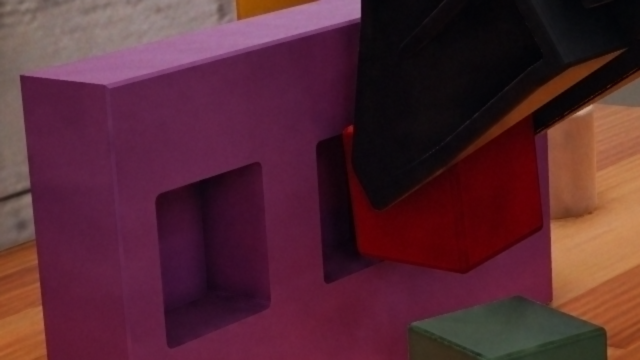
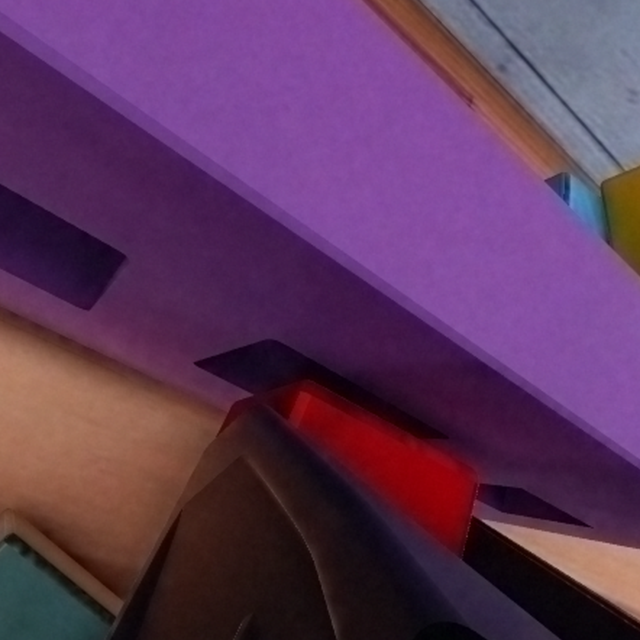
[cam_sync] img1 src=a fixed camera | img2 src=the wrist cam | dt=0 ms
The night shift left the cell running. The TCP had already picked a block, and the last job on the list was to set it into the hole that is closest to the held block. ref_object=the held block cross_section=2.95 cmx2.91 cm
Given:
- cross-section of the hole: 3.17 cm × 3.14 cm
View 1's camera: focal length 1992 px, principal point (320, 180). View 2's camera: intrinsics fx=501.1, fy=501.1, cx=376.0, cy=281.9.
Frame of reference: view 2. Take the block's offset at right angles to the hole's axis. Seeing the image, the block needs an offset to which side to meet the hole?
The left
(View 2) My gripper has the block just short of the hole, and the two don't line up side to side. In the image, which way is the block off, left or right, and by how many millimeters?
Right, 6.8 mm
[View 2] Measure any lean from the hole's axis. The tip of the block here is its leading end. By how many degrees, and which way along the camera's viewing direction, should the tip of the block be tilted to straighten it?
2° toward the camera
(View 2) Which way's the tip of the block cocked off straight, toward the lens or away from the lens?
Away
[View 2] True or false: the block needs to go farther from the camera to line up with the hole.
True
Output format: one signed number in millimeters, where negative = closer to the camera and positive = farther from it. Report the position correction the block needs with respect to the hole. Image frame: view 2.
1.8
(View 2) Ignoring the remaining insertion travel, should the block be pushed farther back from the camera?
Yes.
